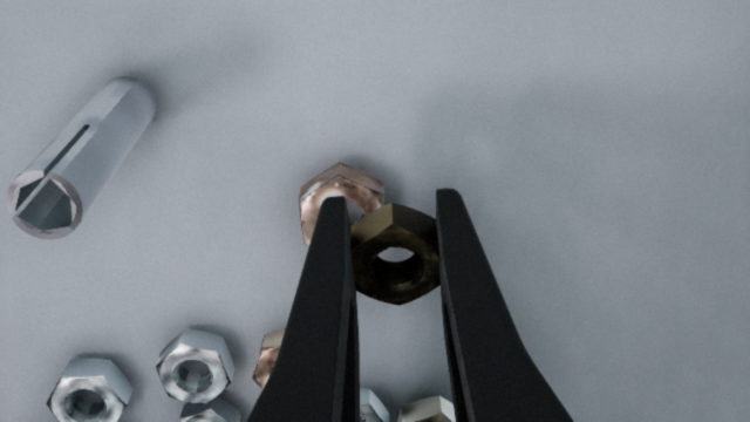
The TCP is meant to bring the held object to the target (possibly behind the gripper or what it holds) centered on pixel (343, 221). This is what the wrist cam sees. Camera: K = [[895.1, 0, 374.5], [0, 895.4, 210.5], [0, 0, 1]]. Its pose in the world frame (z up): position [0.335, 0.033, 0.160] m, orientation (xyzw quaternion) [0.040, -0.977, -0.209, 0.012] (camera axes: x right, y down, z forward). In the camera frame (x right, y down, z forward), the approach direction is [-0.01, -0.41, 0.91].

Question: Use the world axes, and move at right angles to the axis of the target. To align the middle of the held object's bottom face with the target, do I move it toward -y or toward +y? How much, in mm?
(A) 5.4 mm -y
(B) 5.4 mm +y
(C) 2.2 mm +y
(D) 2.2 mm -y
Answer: B
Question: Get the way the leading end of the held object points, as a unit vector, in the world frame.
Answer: [0.02, -0.20, -0.98]
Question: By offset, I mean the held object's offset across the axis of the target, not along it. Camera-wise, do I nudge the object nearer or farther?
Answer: farther
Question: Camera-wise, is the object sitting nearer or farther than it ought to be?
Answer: nearer
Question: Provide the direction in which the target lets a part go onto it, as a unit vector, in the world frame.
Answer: [0.00, 0.00, -1.00]
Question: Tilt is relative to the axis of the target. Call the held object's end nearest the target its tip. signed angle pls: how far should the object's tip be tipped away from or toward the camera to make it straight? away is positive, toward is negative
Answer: +12°
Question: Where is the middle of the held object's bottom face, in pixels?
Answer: (395, 241)
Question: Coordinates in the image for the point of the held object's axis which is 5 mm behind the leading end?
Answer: (396, 260)
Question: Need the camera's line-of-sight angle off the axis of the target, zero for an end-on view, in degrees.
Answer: 25
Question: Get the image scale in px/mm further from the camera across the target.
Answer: 4.8
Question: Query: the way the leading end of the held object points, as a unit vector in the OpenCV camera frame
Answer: [-0.01, -0.58, 0.81]
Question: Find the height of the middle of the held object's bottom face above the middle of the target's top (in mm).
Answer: 18.2
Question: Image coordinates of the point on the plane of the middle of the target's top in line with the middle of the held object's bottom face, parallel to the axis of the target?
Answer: (392, 198)
